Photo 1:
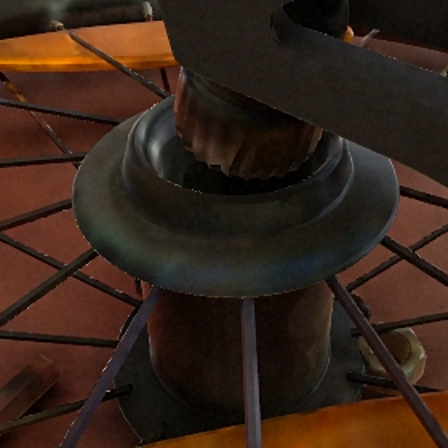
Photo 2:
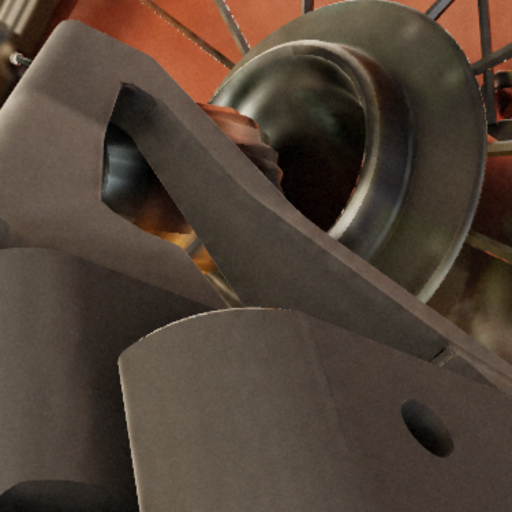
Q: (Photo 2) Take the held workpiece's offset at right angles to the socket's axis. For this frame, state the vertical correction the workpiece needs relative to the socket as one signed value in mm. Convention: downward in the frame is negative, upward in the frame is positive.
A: +7 mm
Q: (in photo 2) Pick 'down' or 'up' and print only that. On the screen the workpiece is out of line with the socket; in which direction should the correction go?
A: up
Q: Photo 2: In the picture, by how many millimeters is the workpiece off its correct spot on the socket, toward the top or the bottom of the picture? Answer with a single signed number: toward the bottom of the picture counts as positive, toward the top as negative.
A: +7 mm
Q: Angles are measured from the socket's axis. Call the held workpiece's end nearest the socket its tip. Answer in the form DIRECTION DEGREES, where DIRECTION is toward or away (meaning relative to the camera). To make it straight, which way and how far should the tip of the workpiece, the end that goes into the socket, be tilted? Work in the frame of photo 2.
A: toward 7
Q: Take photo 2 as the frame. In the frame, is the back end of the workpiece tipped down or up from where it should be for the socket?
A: down
